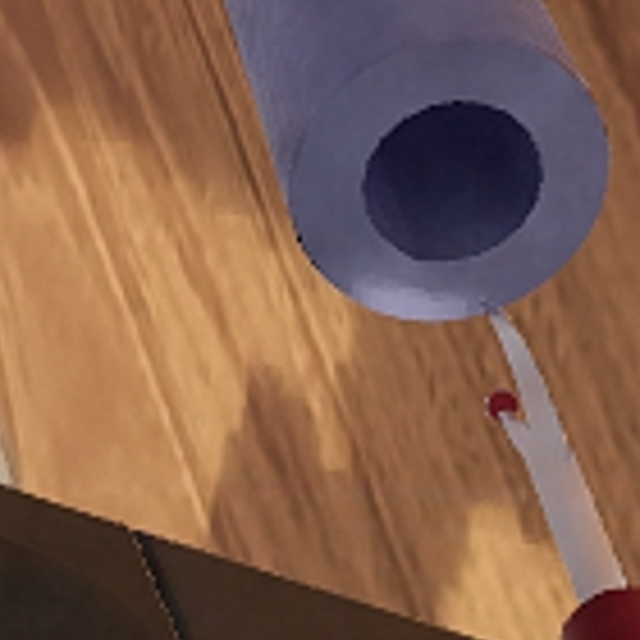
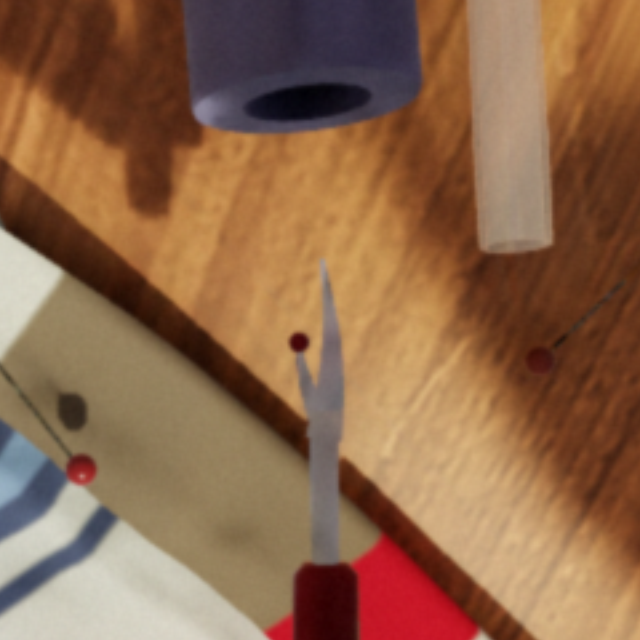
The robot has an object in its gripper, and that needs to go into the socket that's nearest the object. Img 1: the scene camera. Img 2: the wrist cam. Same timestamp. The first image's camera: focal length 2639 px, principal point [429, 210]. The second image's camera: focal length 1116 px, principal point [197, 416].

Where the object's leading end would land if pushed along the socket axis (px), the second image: [311, 100]
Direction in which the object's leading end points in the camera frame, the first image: [-0.21, -0.56, 0.80]

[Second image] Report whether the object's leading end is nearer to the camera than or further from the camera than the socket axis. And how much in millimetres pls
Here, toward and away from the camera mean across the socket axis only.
0.9 mm nearer

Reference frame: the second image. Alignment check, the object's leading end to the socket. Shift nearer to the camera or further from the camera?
Further
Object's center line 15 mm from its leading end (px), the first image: [551, 456]
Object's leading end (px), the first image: [488, 295]
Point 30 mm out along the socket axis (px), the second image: [332, 430]
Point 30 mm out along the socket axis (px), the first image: [565, 455]
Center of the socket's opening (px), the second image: [306, 103]

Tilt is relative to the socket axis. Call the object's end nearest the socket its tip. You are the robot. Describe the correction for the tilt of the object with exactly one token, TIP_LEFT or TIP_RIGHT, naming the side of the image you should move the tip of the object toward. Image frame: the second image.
TIP_LEFT
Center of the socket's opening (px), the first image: [452, 184]
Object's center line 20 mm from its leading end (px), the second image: [326, 479]
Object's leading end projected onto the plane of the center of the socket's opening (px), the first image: [439, 176]

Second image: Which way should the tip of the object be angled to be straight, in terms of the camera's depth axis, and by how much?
Away from the camera, 2°

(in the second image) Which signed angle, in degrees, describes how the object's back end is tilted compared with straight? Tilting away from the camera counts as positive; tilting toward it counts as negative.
+2°
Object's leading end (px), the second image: [324, 258]
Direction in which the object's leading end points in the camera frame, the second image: [-0.01, -1.00, -0.03]
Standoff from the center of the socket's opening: 14.4 mm

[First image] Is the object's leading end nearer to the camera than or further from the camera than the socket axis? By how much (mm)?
0.9 mm nearer
